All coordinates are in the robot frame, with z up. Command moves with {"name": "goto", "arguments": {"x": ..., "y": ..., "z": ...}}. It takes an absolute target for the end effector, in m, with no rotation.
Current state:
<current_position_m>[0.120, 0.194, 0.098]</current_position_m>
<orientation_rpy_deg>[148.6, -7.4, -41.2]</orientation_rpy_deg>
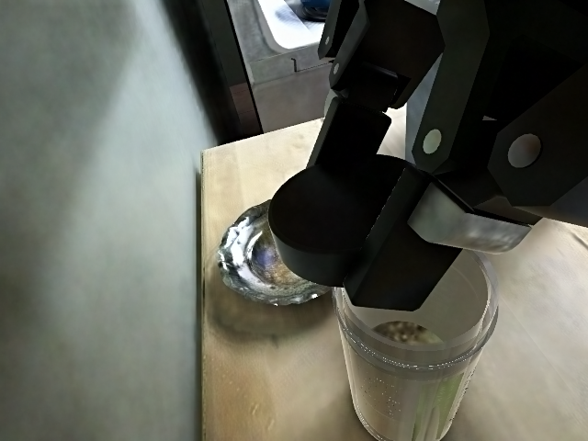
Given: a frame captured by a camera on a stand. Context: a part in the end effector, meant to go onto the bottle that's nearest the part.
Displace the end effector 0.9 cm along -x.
{"name": "goto", "arguments": {"x": 0.111, "y": 0.194, "z": 0.098}}
